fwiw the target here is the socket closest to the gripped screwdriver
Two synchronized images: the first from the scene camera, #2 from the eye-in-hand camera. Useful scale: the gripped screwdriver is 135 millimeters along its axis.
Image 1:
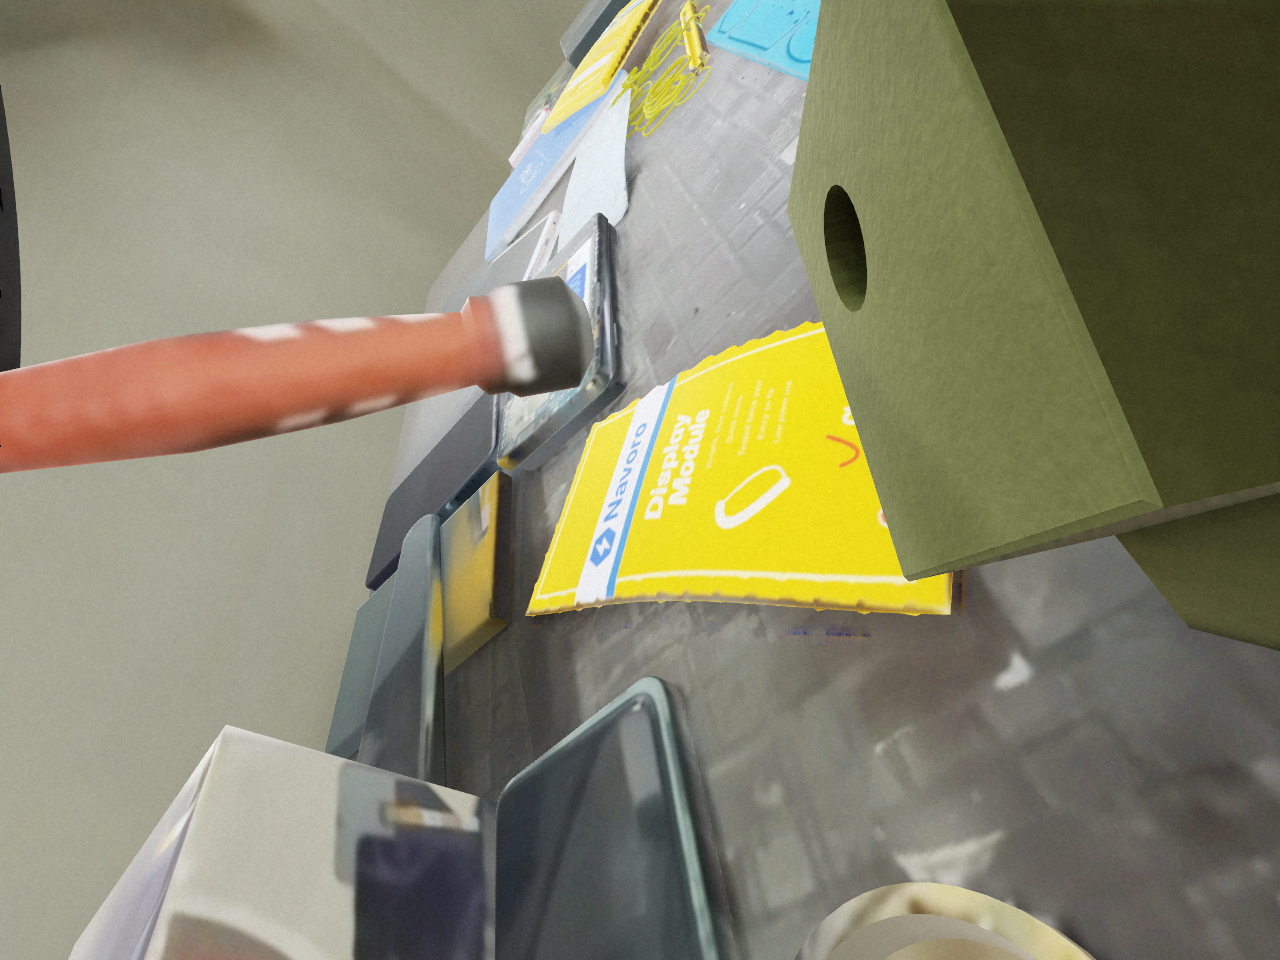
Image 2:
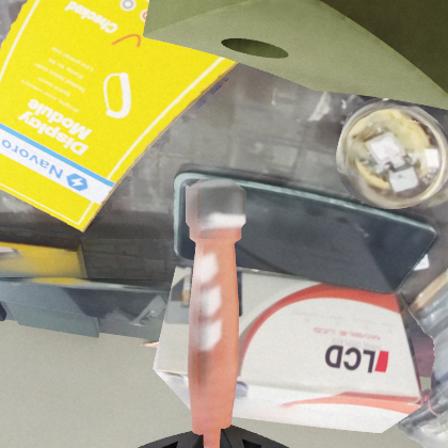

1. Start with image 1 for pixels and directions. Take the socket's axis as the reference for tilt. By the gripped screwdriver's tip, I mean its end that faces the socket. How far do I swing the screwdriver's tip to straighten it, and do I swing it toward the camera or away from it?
13°, toward the camera
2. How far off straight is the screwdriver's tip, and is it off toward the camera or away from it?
13°, away from the camera
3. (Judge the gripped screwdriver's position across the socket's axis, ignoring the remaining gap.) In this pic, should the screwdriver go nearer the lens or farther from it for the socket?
Nearer
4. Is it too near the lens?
No
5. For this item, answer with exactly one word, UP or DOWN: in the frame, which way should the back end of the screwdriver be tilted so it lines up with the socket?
DOWN
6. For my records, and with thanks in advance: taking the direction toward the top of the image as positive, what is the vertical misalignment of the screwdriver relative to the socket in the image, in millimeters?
-2 mm
